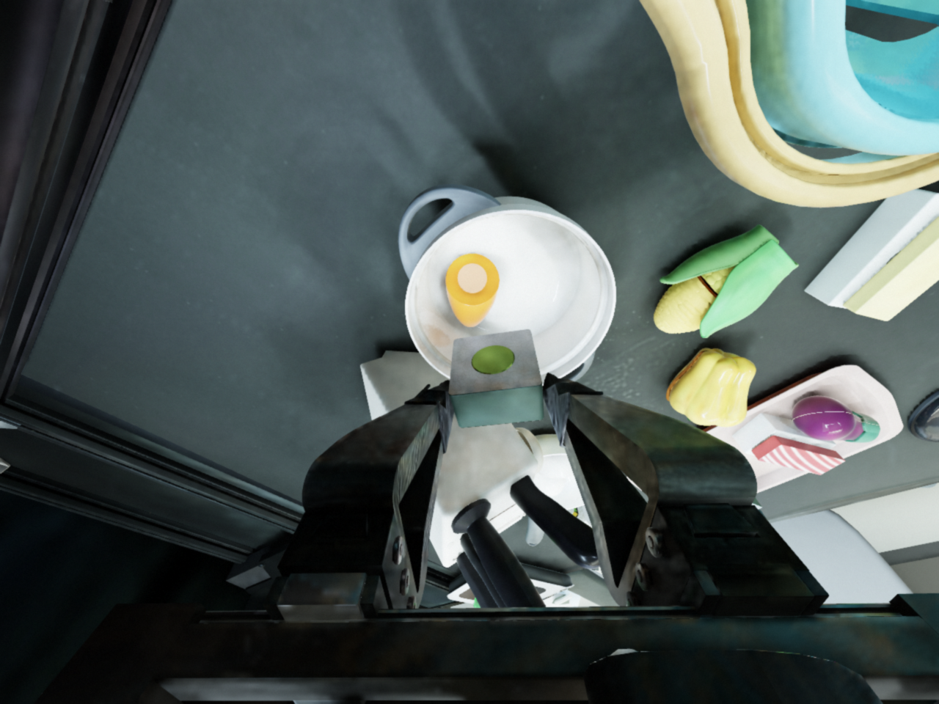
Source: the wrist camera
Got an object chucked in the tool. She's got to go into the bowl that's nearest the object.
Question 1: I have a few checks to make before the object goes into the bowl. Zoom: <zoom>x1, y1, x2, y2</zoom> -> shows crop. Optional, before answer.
<zoom>280, 0, 760, 480</zoom>
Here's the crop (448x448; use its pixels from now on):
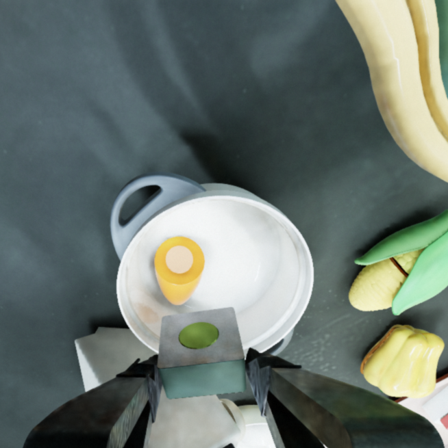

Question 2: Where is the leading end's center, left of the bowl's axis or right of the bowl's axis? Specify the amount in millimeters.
left, 9.4 mm

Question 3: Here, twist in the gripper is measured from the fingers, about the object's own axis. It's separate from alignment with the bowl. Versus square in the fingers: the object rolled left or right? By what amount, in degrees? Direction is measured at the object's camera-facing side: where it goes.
left, 8.1 degrees

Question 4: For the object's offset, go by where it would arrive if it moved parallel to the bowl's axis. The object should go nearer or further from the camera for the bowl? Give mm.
Further, 1.5 mm.

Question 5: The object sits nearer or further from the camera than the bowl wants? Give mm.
Nearer, 1.5 mm.

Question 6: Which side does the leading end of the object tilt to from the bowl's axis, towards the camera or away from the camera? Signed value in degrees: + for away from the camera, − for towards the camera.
-1.0

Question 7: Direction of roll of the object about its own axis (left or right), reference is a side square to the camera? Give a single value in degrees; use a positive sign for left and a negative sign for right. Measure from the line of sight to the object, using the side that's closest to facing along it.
+4.9

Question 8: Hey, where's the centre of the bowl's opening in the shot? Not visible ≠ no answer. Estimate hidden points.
[213, 297]

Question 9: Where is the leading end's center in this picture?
[199, 327]

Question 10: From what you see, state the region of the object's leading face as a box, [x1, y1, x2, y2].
[161, 306, 236, 345]

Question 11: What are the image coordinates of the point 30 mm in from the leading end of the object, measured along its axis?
[202, 368]

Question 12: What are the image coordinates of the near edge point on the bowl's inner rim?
[204, 199]

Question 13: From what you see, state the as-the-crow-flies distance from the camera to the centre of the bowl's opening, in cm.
18.5 cm

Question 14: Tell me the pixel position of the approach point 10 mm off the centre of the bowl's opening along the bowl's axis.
[214, 306]

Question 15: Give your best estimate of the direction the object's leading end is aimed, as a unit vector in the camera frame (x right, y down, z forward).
[0.02, -0.63, 0.78]

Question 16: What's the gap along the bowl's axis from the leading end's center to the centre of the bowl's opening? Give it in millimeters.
29.5 mm

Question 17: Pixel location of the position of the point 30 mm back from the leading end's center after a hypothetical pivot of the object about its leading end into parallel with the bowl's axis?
[203, 368]

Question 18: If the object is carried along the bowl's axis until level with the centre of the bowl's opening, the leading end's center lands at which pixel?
[197, 296]

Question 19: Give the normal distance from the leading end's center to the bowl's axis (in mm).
9.5 mm
